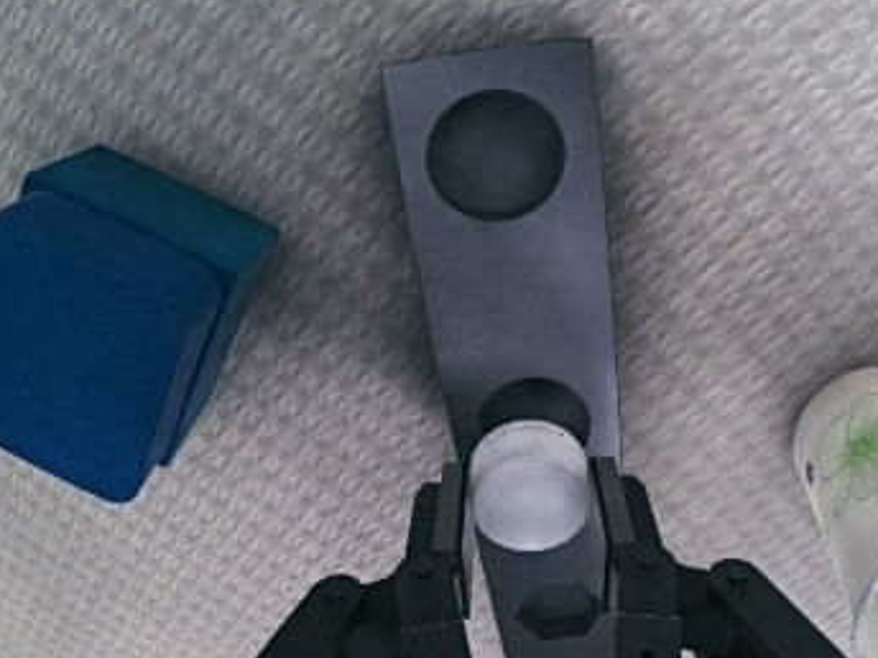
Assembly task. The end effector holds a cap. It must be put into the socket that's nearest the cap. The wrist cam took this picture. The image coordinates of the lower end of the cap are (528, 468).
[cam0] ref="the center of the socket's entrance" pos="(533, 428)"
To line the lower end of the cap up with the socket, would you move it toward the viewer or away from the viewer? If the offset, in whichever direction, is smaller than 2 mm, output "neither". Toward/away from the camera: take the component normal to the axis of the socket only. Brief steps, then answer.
Leading end at (528, 468), socket at (533, 428)
Gap along the axis ≈ 9.5 mm
Pushed straight in, it lands at (527, 449)
Its miss has a component of 20.6 px away from the viewer
Scale that way ≈ 2.93 px/mm
Offset = 20.6 / 2.93 = 7.0 mm
Final answer: toward

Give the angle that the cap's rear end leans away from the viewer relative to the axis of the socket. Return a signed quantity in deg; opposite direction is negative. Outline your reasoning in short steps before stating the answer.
Leading end at (528, 468)
10 mm back along its center line: (529, 490)
If it were straight, that would be at (530, 490)
The difference has a component of 0.0 px away from the viewer
At about 2.99 px/mm, that's 0.0 / 2.99 = 0.0 mm
Its rear end leans asin(0.0 / 10) = 0° that way
Final answer: 0
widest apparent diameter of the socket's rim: 115 px
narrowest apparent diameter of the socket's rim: 97 px
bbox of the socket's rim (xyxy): [475, 377, 590, 475]
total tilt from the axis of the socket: 1 degree
